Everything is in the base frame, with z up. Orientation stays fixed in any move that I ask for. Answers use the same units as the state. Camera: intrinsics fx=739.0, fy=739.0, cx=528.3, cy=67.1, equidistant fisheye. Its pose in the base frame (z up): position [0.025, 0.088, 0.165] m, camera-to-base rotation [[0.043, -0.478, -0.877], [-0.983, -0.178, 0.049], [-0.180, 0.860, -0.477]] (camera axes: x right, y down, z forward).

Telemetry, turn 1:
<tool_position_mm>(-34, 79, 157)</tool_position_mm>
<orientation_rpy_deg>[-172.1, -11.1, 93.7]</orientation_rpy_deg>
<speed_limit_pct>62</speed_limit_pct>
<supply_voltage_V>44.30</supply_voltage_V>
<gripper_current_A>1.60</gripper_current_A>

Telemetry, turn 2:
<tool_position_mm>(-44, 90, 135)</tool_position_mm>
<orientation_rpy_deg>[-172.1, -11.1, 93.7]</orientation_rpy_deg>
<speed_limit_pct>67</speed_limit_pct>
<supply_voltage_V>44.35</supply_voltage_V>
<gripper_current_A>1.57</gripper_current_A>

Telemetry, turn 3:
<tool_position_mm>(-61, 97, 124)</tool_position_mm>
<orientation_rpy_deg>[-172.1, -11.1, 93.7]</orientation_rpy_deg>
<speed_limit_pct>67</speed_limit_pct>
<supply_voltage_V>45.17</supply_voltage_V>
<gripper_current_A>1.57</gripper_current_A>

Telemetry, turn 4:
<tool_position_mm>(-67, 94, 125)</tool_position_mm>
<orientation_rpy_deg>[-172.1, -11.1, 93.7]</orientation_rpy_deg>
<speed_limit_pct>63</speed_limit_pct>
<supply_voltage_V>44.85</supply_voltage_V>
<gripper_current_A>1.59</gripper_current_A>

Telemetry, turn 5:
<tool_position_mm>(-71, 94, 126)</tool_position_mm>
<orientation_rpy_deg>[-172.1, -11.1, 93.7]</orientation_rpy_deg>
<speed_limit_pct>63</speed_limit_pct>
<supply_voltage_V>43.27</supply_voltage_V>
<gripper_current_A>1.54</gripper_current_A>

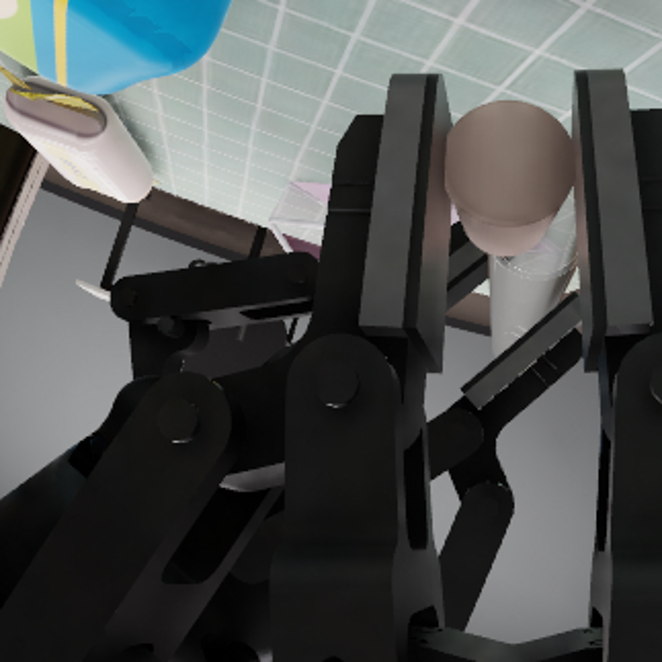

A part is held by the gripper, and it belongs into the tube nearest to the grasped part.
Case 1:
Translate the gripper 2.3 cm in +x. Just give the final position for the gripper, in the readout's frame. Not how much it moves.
(-48, 94, 126)
